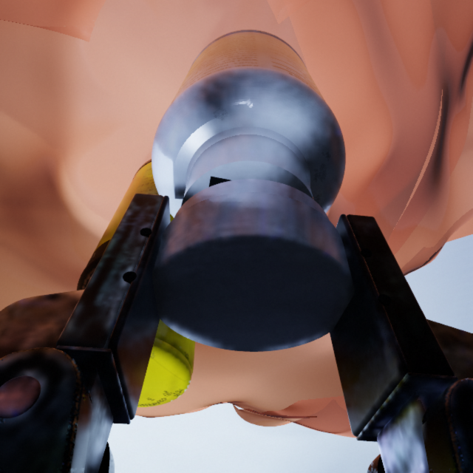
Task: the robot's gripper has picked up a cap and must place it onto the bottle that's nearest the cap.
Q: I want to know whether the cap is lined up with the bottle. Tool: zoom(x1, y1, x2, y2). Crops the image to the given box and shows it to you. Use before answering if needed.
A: zoom(140, 110, 400, 370)
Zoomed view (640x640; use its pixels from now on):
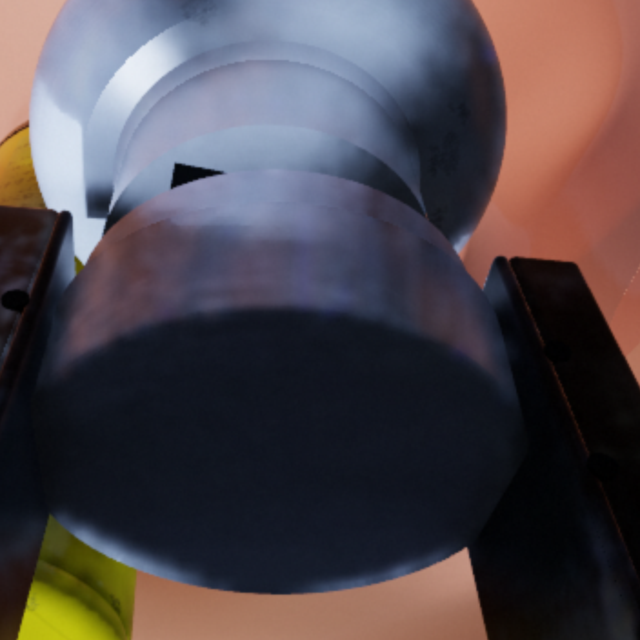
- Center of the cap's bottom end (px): (272, 331)
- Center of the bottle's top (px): (265, 277)
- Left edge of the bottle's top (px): (98, 278)
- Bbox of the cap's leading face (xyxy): [77, 169, 473, 445]
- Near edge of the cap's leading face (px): (271, 169)
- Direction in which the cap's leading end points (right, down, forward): [0.04, -0.71, 0.70]
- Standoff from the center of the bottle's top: 5 mm
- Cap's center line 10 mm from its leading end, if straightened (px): (273, 408)
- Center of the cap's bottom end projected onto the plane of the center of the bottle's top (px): (272, 296)
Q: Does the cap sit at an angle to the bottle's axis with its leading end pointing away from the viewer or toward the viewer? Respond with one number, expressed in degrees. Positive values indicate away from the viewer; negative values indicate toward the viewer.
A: -7
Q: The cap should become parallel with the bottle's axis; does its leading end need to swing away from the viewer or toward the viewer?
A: Away
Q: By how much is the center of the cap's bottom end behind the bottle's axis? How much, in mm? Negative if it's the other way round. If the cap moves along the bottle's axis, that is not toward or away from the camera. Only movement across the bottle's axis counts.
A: 2
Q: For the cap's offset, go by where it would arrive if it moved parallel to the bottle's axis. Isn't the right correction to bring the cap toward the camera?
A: Yes
